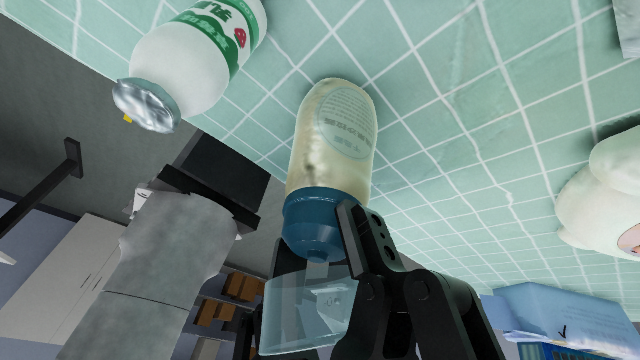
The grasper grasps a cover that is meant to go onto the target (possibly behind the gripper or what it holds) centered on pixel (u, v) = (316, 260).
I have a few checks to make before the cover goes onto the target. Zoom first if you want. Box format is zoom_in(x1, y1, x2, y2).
zoom_in(240, 220, 380, 360)
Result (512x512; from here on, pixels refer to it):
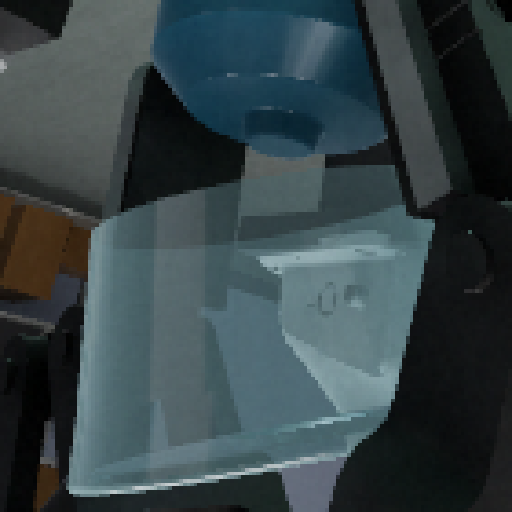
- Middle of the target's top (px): (278, 148)

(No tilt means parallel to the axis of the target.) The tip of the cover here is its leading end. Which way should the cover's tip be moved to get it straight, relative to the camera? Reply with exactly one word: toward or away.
away

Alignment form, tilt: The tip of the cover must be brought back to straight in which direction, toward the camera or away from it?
The tip must be brought back 5° away from the camera.
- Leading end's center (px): (270, 211)
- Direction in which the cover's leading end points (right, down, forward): [-0.16, -0.84, 0.52]
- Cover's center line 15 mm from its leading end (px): (287, 336)

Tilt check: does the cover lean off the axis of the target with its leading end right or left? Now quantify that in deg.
18° left
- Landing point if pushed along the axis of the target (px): (281, 148)
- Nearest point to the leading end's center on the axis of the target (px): (267, 211)
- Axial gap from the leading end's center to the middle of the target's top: 8.7 mm
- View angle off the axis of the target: 72°

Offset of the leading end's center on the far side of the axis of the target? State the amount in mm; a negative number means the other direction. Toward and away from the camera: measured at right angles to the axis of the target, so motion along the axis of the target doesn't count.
-0.3
